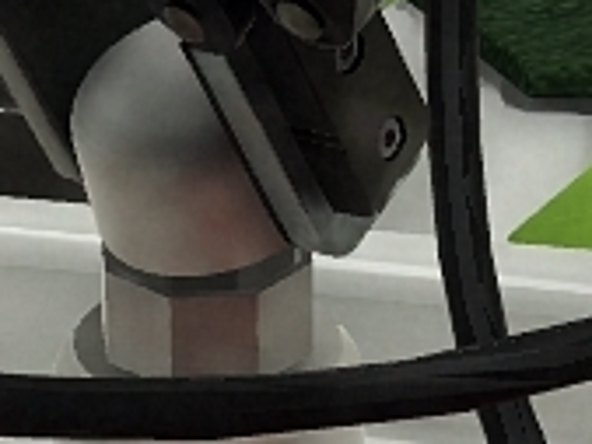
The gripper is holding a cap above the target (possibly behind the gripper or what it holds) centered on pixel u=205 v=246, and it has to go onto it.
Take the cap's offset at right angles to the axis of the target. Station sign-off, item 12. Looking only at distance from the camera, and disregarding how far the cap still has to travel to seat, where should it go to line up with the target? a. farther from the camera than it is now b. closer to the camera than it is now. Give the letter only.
a
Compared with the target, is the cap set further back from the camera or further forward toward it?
Further forward
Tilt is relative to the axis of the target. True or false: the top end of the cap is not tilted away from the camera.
True
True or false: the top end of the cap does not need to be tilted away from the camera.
False
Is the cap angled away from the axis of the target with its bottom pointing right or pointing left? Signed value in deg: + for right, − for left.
16
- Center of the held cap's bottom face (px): [225, 182]
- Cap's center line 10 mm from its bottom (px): [200, 119]
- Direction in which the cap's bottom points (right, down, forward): [0.30, 0.76, 0.58]
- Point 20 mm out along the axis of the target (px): [203, 96]
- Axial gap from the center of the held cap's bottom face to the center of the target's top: 9.6 mm
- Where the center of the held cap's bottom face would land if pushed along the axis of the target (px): [226, 254]
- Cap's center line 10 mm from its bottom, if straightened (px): [224, 106]
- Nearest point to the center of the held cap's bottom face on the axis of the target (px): [204, 174]
